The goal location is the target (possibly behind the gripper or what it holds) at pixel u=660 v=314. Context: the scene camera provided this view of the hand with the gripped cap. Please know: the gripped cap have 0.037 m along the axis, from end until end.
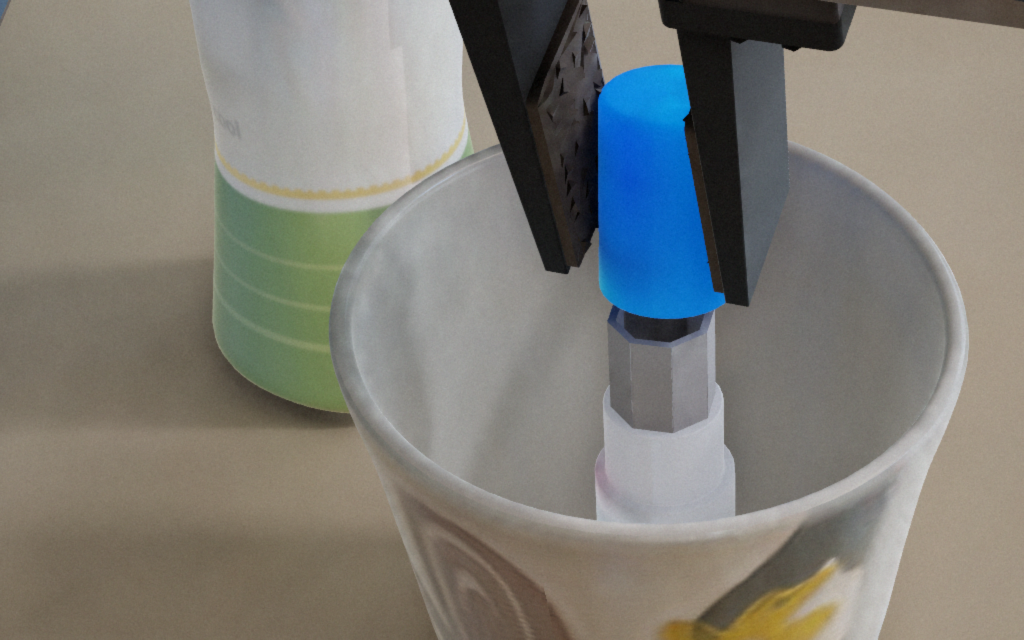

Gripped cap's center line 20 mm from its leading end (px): [668, 183]
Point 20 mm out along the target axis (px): [658, 221]
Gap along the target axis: 3.0 mm
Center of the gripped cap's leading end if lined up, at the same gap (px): [660, 300]
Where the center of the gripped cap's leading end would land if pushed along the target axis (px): [667, 297]
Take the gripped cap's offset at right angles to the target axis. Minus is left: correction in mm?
-1.3 mm
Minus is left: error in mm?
1.3 mm
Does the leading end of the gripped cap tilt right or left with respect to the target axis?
Left
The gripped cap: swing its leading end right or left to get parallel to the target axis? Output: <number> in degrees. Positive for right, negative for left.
2
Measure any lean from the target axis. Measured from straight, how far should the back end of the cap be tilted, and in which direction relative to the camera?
6°, toward the camera
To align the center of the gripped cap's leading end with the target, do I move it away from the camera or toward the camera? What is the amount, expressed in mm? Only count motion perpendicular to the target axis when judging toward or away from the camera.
4.8 mm toward
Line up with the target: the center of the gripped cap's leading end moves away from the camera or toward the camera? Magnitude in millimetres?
4.8 mm toward
